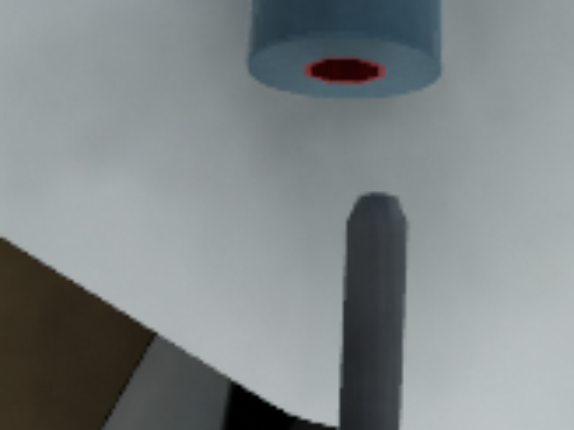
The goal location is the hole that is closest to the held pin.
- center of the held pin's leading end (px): (378, 196)
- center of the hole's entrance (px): (344, 71)
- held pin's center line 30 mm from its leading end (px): (369, 421)
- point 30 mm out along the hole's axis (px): (338, 298)
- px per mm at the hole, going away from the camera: 2.5
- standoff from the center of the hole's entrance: 15.6 mm
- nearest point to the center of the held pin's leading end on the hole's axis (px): (341, 186)
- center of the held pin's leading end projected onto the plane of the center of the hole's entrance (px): (380, 86)
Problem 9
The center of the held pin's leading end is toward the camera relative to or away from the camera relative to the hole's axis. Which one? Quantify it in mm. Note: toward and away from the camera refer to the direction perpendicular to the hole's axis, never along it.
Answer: away, 6.1 mm
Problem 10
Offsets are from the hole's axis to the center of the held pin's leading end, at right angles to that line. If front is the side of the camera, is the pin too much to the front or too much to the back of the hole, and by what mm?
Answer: Too much to the back, 6.1 mm.
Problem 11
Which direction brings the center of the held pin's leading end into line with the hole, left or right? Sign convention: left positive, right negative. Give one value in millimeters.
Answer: 4.8
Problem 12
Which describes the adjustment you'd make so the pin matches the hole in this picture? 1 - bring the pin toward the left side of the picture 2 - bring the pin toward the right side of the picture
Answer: 1
